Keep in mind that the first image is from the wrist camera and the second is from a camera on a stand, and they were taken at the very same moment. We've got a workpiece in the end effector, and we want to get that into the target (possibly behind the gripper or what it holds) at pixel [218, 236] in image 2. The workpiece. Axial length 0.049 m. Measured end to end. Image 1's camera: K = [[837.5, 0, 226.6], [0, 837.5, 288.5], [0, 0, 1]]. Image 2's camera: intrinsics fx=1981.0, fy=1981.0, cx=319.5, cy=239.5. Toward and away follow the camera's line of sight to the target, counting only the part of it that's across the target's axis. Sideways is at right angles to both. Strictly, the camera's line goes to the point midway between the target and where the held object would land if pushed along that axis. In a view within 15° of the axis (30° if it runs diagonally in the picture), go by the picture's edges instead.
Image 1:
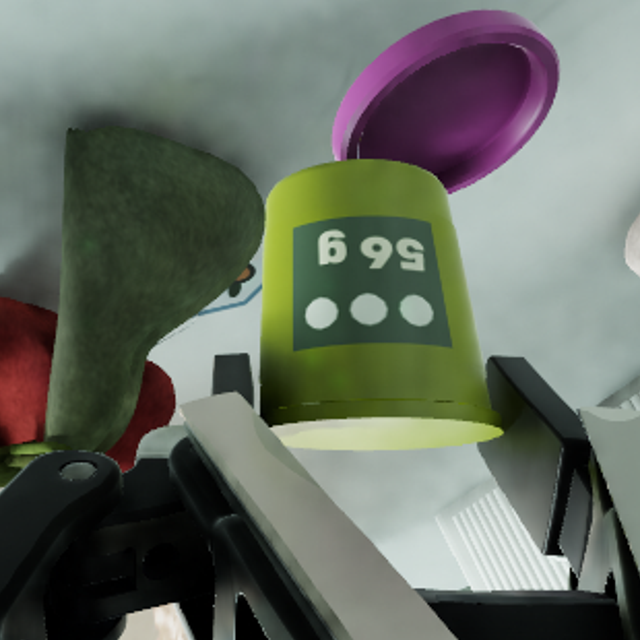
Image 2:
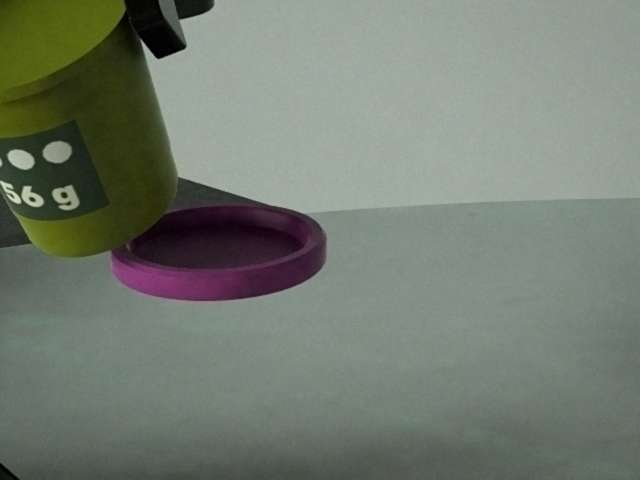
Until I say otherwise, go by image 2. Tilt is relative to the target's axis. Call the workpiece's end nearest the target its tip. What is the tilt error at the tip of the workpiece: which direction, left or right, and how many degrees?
Right, 18°
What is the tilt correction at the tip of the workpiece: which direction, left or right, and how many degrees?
Left, 18°
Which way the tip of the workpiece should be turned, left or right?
It should be turned to the left.
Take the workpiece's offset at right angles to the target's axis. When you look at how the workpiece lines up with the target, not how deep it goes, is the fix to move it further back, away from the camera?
Yes
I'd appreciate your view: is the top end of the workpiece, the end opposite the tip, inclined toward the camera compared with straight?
Yes
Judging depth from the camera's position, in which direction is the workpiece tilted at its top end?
Toward the camera's position
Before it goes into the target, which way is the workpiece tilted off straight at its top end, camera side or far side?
Camera side
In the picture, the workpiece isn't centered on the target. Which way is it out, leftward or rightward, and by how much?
Leftward, 25.7 mm
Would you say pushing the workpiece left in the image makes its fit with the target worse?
Yes
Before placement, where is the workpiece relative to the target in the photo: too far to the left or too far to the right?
It's too far to the left.
